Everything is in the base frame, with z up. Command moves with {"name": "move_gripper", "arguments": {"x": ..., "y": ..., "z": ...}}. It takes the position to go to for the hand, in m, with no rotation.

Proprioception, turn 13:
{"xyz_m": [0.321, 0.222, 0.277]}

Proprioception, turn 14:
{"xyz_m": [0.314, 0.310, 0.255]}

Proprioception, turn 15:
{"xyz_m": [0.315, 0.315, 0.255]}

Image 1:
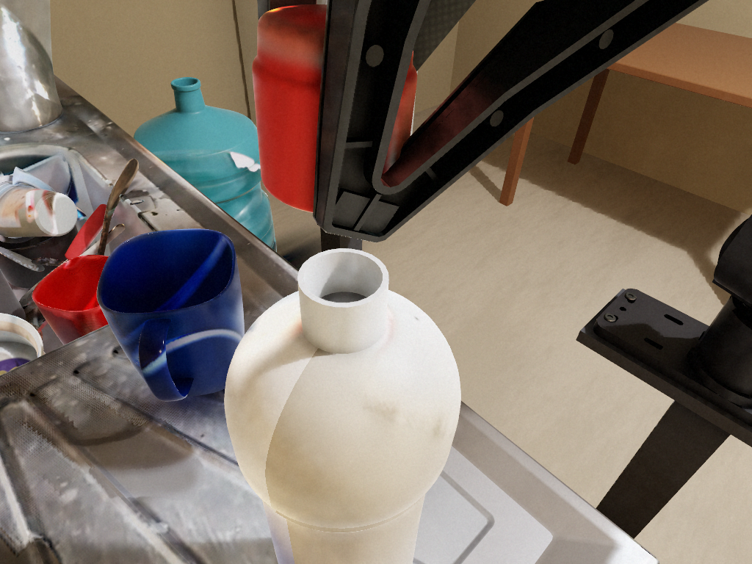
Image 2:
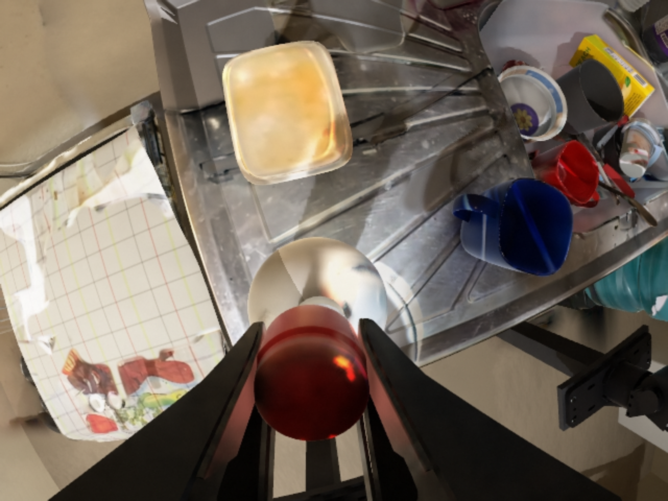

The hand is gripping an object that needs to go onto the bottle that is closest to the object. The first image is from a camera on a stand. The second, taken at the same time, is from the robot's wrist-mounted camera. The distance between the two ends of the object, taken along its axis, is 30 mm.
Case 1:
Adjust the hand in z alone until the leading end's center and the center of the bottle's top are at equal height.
{"name": "move_gripper", "arguments": {"x": 0.315, "y": 0.315, "z": 0.227}}
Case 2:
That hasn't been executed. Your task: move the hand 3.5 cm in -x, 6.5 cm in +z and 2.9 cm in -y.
{"name": "move_gripper", "arguments": {"x": 0.280, "y": 0.286, "z": 0.320}}
